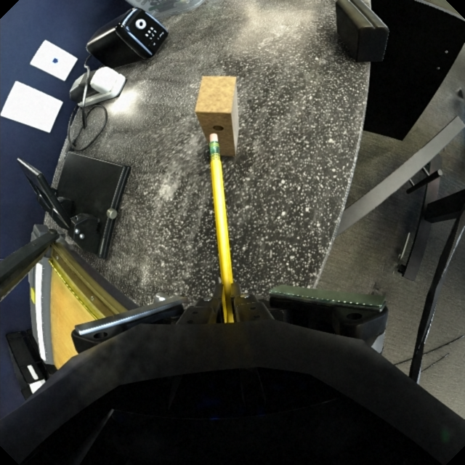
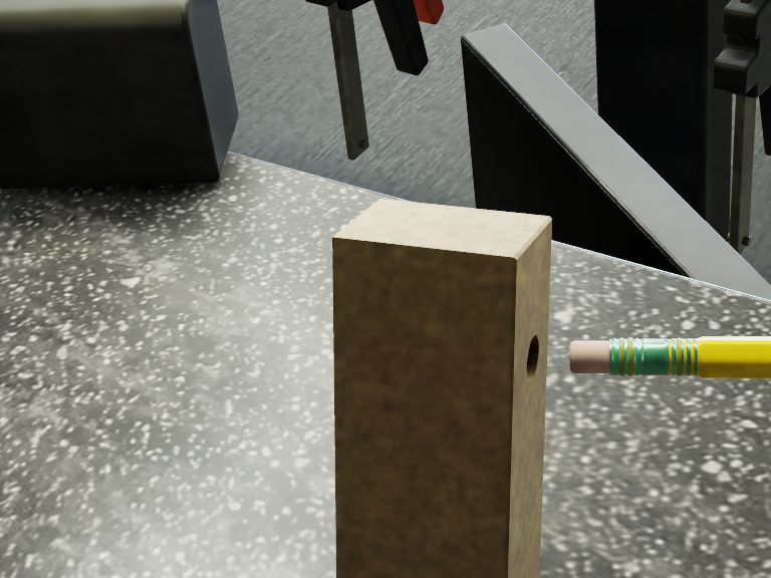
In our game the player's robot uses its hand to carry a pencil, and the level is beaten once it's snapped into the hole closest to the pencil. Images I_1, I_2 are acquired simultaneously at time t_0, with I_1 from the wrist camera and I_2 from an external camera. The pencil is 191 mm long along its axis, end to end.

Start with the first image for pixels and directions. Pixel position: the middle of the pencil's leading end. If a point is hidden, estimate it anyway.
x=213, y=135
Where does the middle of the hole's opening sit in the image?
x=218, y=128
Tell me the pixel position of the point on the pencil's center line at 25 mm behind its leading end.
x=215, y=162
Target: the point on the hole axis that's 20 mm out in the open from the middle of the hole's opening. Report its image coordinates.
x=215, y=149
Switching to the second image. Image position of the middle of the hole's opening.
x=532, y=358
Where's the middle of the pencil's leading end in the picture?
x=569, y=357
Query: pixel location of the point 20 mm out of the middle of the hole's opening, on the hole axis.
x=634, y=371
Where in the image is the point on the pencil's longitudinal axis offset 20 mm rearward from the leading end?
x=676, y=357
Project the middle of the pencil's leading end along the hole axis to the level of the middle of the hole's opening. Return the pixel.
x=529, y=351
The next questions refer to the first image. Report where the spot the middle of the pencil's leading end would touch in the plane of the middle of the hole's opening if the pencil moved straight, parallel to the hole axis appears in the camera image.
x=214, y=126
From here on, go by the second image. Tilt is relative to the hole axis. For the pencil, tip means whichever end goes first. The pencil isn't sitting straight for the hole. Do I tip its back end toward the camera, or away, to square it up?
Toward
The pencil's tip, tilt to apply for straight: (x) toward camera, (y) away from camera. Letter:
y
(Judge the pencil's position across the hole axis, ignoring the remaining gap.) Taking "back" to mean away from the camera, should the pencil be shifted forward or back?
back
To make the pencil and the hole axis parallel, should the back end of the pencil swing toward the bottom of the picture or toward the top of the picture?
Down
